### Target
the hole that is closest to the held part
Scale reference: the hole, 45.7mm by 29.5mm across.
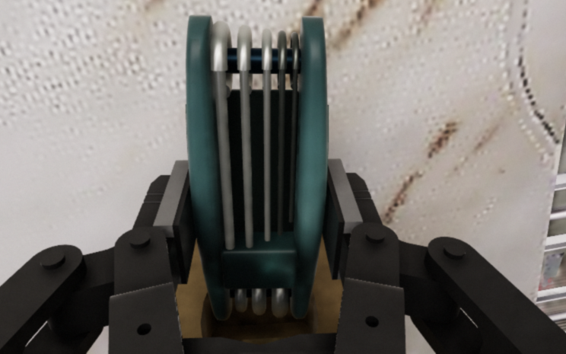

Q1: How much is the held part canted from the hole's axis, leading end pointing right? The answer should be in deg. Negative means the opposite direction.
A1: -1
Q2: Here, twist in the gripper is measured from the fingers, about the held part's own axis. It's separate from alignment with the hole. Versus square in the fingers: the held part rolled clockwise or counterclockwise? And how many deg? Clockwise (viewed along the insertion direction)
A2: 1 degree clockwise
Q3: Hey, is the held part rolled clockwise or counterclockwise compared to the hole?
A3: clockwise
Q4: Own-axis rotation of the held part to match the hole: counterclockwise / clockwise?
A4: counterclockwise
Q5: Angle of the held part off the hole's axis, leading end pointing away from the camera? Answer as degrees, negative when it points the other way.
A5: 5
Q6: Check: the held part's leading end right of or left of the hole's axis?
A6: right
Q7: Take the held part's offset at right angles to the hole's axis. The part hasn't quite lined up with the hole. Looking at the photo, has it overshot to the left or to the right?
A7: It has overshot to the right.
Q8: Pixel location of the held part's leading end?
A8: (261, 308)
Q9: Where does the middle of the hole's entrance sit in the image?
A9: (259, 308)
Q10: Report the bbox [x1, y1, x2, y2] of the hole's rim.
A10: [197, 280, 322, 342]
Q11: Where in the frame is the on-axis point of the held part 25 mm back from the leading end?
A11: (260, 262)
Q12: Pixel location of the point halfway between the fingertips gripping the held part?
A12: (259, 190)
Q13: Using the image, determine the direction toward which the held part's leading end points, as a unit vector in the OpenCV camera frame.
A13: [-0.02, 0.85, 0.52]
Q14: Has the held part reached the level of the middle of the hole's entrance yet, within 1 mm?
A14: yes
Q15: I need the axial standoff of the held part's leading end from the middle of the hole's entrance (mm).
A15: 0.5
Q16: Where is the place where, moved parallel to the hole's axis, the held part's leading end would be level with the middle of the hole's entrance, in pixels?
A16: (261, 309)
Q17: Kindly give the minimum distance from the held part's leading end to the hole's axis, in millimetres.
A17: 0.7
